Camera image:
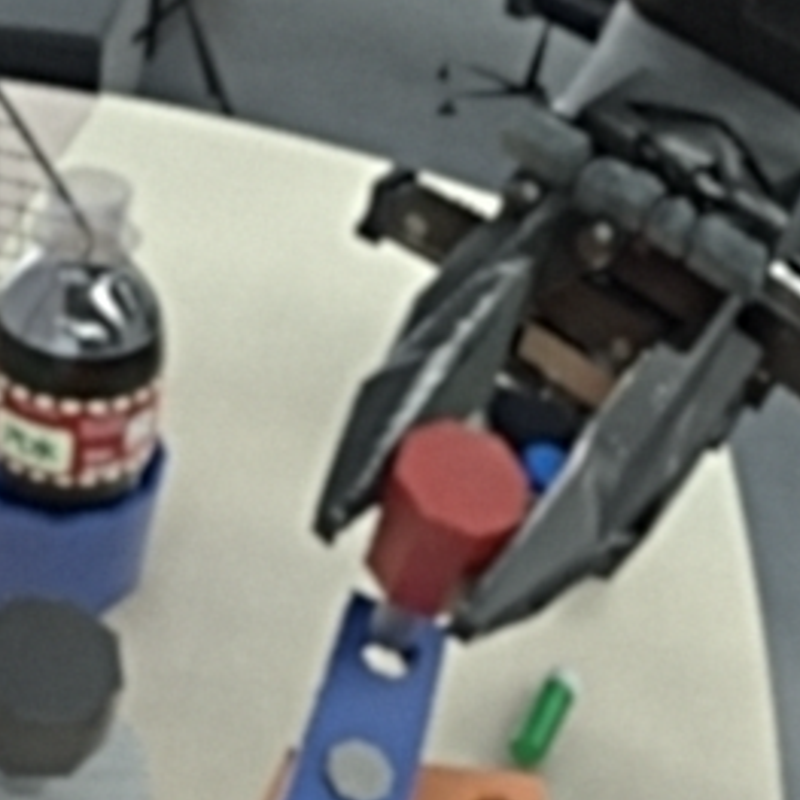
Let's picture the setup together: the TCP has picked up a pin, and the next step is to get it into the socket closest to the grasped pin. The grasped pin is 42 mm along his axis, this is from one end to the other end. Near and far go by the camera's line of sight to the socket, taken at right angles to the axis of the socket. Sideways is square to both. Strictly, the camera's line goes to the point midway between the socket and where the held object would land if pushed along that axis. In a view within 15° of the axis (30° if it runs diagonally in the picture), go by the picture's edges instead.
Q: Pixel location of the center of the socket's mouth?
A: (391, 649)

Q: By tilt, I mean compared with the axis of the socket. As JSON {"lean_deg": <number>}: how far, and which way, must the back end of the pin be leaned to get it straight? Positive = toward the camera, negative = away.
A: {"lean_deg": -9}

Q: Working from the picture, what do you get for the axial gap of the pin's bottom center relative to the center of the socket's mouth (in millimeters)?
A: 2.7 mm

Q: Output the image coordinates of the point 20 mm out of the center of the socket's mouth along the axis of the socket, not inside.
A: (433, 566)

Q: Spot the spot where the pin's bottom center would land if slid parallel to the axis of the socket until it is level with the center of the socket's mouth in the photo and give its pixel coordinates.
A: (381, 653)

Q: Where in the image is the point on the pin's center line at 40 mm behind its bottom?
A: (459, 484)

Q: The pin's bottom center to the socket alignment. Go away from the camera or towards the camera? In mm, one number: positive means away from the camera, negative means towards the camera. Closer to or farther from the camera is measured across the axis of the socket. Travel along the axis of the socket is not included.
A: 1.9

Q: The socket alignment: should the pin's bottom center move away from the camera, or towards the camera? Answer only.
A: away

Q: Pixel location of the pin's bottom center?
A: (386, 643)

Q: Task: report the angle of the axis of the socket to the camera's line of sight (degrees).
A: 43°
